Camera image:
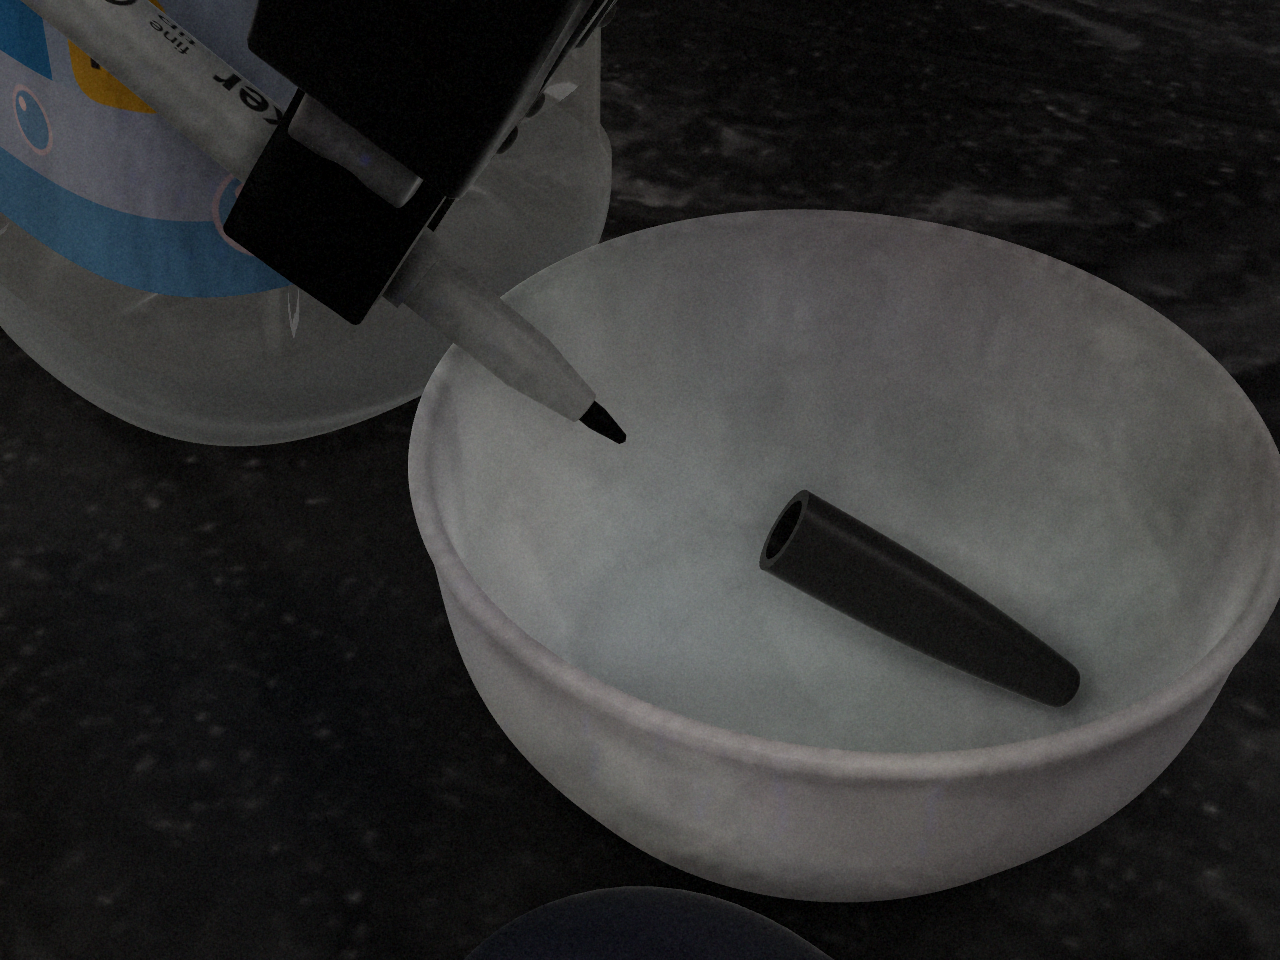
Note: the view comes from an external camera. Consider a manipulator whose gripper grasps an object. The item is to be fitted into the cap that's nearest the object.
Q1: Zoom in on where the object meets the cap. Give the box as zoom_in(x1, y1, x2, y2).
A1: zoom_in(430, 210, 1000, 780)
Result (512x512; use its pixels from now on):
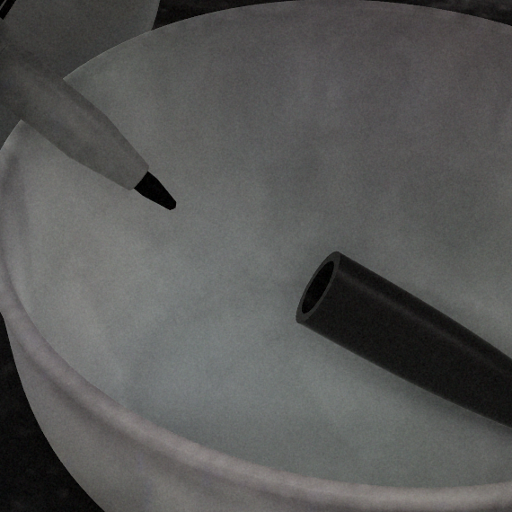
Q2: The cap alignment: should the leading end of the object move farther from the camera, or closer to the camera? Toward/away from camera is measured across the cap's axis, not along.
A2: Farther
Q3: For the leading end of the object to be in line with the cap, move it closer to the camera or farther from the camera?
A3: Farther
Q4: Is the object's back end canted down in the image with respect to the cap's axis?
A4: No
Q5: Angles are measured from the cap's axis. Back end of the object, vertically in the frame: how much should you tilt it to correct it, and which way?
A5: 9.8°, down
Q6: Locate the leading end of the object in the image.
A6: x=175, y=208
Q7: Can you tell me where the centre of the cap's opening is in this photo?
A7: x=317, y=287
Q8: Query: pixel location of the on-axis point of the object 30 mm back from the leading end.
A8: x=19, y=81
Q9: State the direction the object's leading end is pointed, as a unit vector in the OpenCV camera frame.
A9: [0.77, 0.62, 0.17]
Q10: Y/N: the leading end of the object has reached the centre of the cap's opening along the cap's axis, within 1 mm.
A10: No
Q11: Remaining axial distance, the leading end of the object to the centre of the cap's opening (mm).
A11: 26.8 mm
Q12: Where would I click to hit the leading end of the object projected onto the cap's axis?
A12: x=170, y=204
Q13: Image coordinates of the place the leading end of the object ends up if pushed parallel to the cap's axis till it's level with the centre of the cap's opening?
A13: x=326, y=292
